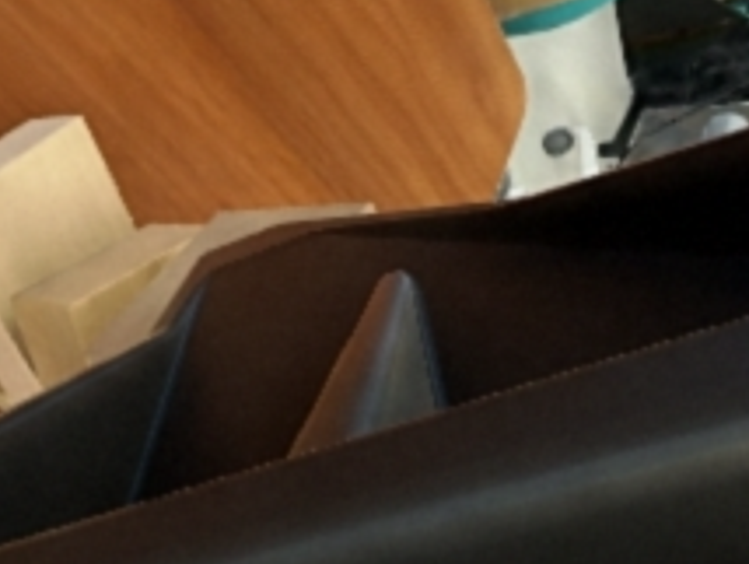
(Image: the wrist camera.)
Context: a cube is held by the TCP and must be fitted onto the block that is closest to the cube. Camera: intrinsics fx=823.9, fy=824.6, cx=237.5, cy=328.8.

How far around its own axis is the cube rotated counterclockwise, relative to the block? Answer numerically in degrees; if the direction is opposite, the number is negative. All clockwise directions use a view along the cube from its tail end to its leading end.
17
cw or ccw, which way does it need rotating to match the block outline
cw
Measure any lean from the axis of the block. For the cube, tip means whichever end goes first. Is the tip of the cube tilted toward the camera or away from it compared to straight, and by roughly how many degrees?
Away from the camera, 7°
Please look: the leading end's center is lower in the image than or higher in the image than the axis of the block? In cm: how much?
Higher, 0.02 cm
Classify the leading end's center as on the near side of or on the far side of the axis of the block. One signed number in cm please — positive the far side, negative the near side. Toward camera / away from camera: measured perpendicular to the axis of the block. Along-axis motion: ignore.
0.03
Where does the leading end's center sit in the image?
(210, 357)
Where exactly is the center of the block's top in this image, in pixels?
(175, 351)
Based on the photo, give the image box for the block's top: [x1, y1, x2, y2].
[67, 223, 259, 488]
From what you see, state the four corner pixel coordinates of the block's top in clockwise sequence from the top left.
(67, 306), (217, 223), (259, 387), (130, 488)
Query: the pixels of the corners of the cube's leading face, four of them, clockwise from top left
(217, 209), (313, 361), (203, 501), (80, 351)
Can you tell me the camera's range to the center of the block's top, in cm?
12.2 cm
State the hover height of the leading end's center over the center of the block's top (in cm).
0.69 cm
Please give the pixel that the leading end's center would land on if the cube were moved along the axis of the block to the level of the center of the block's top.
(177, 350)
